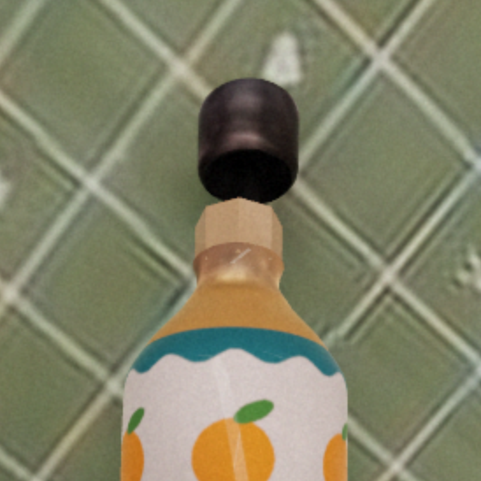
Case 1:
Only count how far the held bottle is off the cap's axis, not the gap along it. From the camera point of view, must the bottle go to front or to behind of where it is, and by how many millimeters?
To behind, 8.7 mm

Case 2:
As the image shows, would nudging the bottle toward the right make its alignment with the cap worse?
No

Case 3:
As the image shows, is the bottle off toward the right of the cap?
No

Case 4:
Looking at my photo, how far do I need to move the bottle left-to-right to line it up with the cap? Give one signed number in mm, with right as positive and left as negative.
+2.4 mm

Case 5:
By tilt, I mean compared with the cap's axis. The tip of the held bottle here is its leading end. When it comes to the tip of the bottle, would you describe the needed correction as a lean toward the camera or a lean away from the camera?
Toward

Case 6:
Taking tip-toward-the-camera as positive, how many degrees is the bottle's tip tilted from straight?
-5.4 degrees
